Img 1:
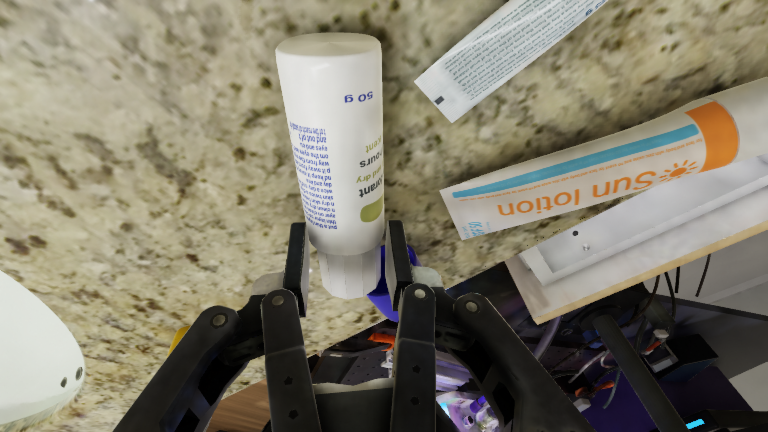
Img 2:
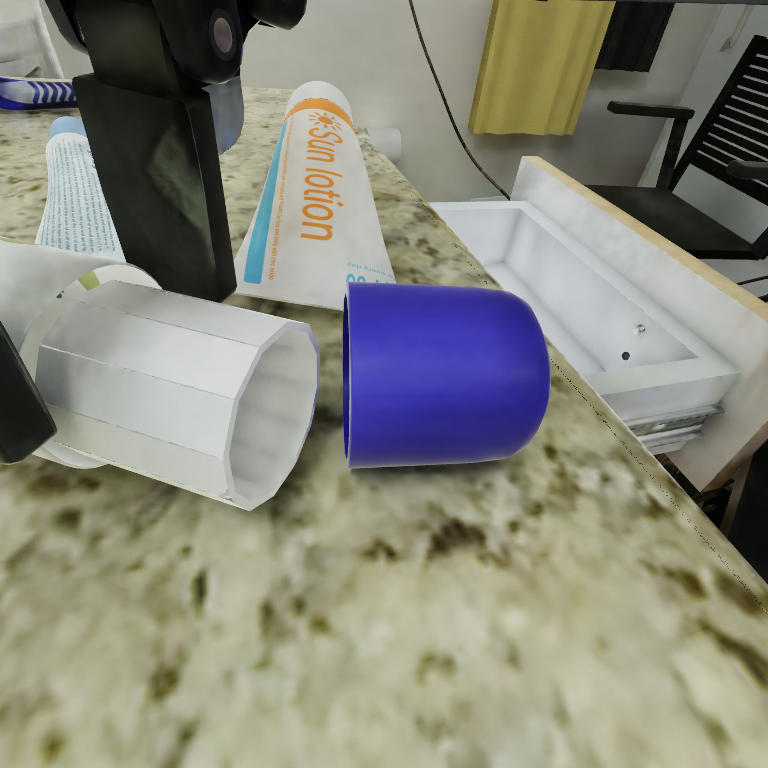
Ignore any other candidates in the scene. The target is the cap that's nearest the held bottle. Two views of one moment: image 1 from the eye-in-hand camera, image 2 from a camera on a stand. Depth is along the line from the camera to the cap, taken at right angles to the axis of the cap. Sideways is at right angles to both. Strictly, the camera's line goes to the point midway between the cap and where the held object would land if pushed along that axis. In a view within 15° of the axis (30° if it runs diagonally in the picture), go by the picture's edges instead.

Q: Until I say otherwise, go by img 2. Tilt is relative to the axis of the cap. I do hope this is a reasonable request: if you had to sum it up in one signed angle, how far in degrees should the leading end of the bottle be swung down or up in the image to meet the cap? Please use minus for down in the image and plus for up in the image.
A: +14°
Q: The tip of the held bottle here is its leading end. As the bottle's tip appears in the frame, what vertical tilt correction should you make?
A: Tip tilted up
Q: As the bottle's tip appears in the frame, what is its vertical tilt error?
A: Tip tilted down
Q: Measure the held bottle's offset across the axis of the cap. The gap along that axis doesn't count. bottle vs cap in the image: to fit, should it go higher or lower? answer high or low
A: high
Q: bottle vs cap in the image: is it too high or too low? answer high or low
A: low
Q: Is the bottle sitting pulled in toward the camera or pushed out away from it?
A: Pulled in toward the camera, 16.8 mm.
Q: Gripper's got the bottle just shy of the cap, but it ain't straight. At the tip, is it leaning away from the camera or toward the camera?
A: Toward
